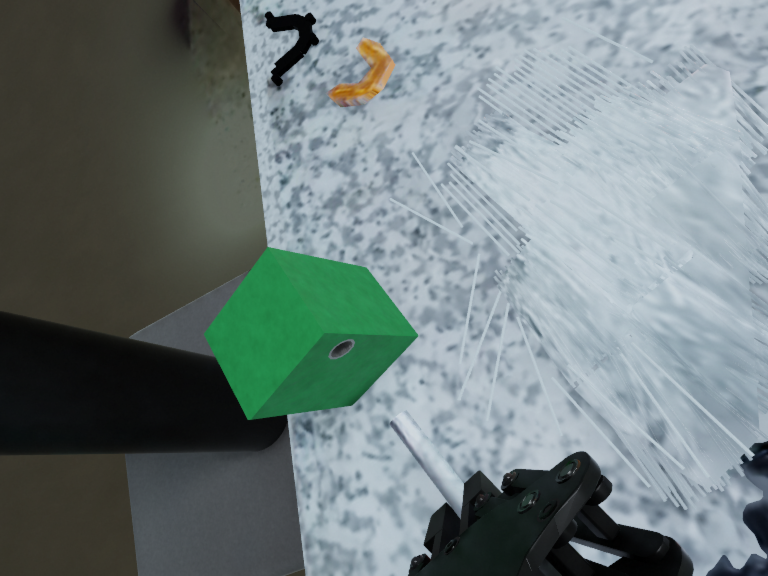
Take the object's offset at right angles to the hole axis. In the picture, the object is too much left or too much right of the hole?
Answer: Too much right

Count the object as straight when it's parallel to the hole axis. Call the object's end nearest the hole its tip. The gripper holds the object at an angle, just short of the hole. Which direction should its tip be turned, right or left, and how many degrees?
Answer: Right, 3 degrees

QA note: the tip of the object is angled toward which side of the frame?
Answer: Left

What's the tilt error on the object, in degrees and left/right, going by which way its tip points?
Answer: 3° left

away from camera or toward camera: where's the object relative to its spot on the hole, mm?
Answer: away from camera, 7.1 mm

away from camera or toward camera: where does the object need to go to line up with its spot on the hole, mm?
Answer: toward camera, 7.1 mm
